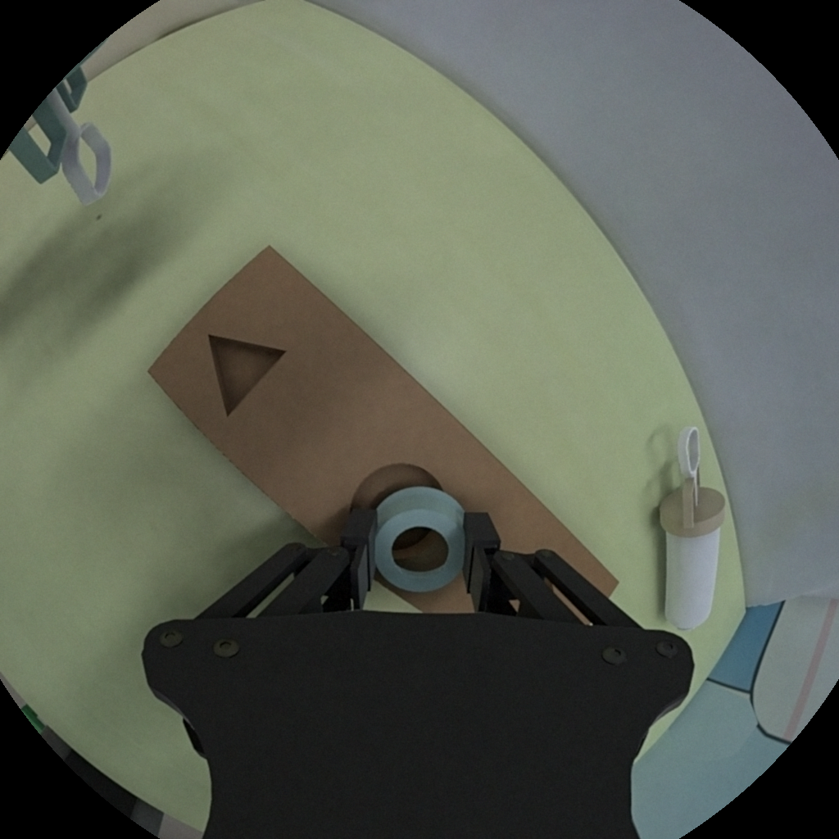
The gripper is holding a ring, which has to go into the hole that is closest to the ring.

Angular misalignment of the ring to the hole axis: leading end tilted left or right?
Right
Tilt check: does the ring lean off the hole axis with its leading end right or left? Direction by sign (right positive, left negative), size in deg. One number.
15
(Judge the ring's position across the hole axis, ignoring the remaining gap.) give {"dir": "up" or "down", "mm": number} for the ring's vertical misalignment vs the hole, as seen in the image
{"dir": "down", "mm": 7.1}
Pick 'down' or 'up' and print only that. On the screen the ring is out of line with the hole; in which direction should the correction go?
up
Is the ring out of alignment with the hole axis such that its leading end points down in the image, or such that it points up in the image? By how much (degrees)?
4° up
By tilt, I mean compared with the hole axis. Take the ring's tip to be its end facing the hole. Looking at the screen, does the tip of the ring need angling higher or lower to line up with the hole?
Lower
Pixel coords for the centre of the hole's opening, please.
[400, 512]
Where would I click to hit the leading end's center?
[419, 534]
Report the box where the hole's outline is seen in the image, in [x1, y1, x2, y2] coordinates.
[350, 463, 447, 558]
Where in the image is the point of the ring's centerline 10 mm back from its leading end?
[420, 545]
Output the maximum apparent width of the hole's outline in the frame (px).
99
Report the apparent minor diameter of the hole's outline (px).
94
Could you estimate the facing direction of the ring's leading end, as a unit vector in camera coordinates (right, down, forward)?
[-0.01, -0.04, 1.00]
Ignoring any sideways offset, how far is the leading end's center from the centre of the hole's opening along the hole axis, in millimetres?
6.4 mm
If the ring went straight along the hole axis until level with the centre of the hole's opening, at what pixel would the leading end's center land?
[415, 529]
